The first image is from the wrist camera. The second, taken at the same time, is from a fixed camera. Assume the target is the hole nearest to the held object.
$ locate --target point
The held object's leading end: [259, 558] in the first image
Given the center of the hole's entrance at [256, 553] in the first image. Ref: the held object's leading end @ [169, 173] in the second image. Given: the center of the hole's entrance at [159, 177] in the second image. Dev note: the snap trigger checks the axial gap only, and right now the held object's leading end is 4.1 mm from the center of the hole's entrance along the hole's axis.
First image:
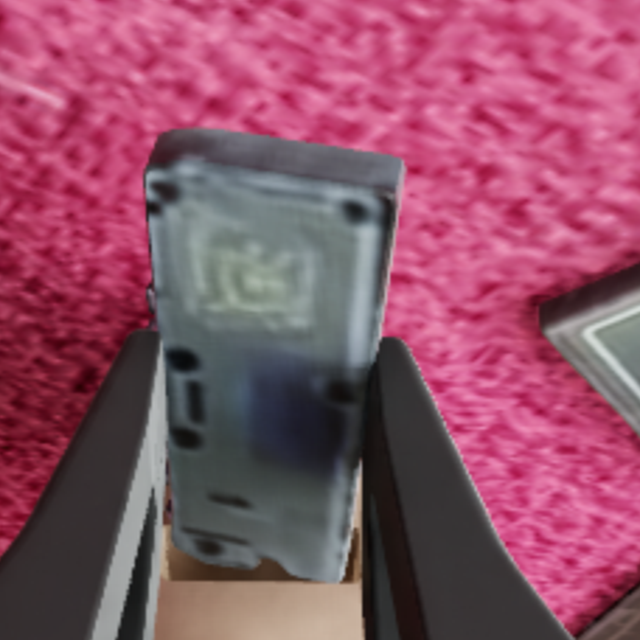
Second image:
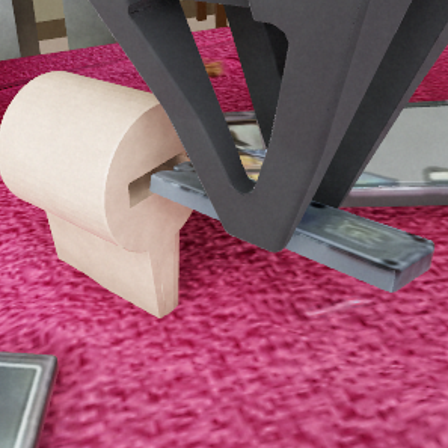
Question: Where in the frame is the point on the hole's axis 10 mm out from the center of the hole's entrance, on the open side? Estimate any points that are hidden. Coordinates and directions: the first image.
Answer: [256, 511]
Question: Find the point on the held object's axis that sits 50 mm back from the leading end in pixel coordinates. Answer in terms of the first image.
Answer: [264, 281]
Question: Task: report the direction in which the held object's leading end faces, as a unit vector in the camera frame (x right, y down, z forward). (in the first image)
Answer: [0.02, 0.65, 0.76]
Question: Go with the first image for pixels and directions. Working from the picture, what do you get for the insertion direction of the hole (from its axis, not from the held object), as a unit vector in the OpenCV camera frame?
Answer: [0.03, 0.64, 0.77]
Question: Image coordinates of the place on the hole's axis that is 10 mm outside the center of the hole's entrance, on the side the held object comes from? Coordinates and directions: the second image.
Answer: [188, 188]
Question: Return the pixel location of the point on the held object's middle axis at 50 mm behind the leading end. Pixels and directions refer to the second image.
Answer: [344, 238]
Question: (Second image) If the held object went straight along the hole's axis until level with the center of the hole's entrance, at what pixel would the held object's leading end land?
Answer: [158, 168]
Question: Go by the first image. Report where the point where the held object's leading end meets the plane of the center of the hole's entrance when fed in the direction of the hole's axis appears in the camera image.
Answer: [259, 575]
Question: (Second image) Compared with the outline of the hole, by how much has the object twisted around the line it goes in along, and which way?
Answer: Clockwise, 13°.
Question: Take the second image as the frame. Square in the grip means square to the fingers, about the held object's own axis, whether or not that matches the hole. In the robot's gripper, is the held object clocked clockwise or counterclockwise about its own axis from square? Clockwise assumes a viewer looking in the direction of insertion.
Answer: clockwise
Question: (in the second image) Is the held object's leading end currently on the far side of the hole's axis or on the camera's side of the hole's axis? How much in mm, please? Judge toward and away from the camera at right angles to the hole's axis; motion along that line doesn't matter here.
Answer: camera's side, 2.1 mm
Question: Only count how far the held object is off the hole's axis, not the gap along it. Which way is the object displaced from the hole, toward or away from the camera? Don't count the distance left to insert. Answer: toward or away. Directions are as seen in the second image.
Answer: toward
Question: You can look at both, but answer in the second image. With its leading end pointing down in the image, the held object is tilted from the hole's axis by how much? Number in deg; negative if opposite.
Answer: -1
